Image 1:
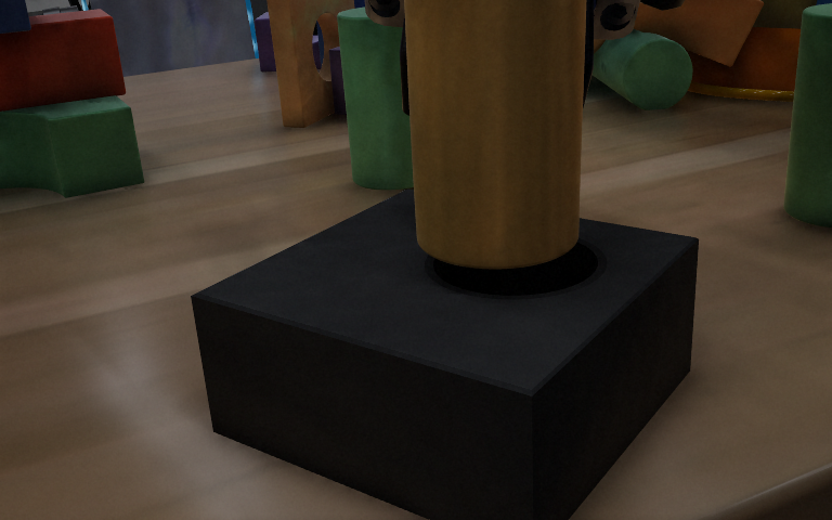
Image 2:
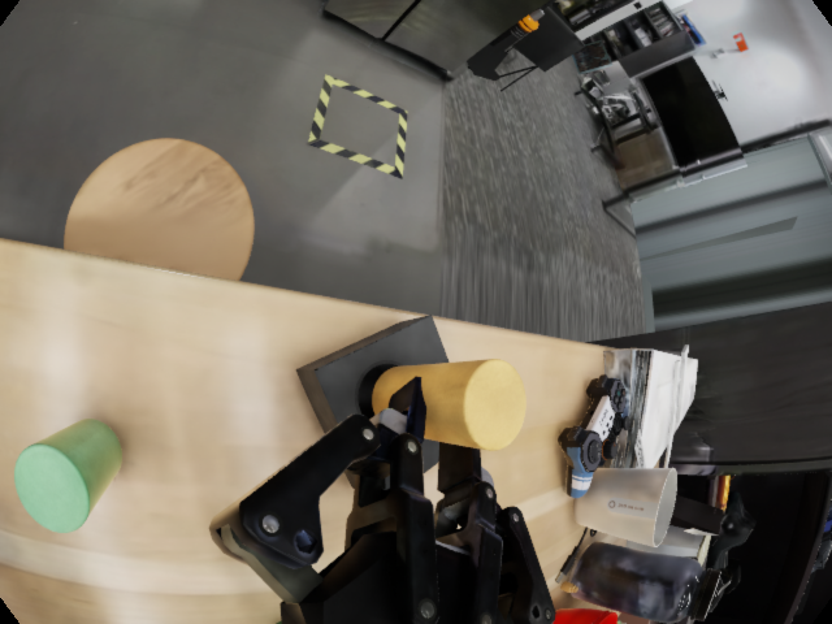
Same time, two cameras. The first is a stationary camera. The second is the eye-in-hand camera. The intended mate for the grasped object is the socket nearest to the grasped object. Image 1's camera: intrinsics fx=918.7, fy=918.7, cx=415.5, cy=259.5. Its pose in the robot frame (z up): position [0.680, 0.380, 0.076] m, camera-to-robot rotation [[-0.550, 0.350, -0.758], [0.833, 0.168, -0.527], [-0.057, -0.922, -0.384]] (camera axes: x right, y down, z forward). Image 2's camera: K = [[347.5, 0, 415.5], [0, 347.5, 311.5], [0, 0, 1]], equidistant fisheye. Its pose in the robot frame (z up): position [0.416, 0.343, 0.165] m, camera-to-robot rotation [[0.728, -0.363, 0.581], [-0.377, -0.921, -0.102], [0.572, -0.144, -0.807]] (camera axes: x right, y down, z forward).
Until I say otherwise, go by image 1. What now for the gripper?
Move the grasped object 4.0 mm right and 1.5 mm to the far side. Then slide it straight in.
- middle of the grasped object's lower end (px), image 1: (497, 238)
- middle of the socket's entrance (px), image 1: (514, 261)
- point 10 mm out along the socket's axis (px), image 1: (514, 222)
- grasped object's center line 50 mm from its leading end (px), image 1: (493, 21)
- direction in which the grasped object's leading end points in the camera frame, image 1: [0.05, 0.92, 0.40]
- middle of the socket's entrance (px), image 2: (388, 396)
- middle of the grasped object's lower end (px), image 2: (400, 399)
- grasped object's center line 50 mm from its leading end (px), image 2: (459, 403)
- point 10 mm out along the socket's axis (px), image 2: (397, 397)
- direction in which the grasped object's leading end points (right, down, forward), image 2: [-0.57, 0.16, 0.80]
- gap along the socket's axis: 6.6 mm
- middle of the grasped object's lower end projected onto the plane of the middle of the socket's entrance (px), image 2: (394, 398)
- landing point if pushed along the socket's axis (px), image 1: (497, 264)
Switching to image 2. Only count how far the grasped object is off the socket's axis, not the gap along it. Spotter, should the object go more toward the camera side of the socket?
Yes
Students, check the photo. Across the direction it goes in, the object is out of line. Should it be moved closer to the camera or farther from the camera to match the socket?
Closer
